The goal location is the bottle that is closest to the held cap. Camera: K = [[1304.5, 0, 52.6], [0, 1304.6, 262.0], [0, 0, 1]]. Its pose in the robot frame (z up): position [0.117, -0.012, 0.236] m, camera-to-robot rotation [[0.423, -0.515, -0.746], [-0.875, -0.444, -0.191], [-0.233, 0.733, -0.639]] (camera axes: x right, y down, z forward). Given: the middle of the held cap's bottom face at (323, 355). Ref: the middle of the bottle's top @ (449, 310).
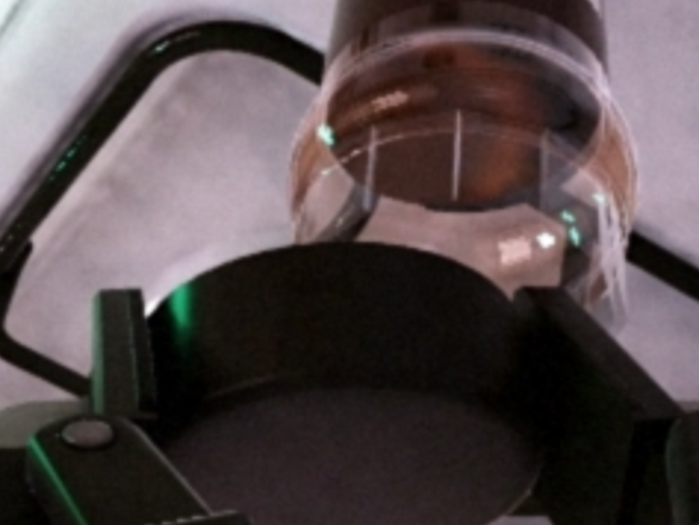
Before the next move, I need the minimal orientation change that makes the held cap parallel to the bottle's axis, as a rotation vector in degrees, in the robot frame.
[-12, -1, 0]
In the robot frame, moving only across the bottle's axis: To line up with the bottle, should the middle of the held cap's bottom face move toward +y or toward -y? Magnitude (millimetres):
13.6 mm -y
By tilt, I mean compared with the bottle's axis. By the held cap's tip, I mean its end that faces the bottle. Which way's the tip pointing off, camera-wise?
Toward the camera.
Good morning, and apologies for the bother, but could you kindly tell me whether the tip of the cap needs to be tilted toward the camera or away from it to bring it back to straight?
Away
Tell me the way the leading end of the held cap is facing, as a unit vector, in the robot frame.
[-0.02, 0.21, -0.98]
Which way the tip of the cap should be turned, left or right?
It should be turned to the right.
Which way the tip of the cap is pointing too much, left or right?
It points too much to the left.
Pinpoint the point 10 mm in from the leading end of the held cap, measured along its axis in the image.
(329, 421)
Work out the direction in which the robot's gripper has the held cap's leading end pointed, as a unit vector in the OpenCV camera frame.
[0.04, -0.80, 0.60]
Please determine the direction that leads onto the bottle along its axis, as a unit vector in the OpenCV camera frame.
[0.23, -0.73, 0.64]
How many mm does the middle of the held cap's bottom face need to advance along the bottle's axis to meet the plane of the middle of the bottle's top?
10.6 mm
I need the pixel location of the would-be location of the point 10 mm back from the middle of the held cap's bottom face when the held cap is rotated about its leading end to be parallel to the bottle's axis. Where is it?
(315, 416)
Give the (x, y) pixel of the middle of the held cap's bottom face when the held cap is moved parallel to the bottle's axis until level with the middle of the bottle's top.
(330, 294)
